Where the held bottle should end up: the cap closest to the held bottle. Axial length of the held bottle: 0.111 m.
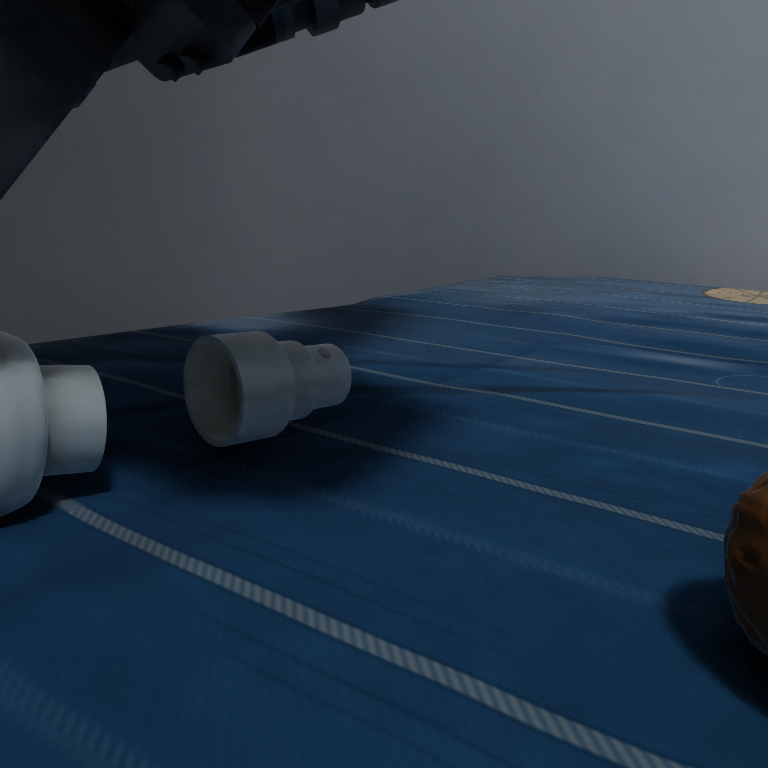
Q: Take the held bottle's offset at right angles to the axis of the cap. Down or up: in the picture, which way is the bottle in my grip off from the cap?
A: down

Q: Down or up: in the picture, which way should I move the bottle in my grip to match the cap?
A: up

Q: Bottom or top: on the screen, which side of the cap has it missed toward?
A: bottom

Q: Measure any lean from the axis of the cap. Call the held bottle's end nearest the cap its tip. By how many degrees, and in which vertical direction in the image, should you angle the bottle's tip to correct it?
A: 6.2° up

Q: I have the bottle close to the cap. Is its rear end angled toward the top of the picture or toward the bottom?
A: Top

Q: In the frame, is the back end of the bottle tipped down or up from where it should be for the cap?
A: up

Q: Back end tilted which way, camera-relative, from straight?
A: Away from the camera.

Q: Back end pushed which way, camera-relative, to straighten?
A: Toward the camera.
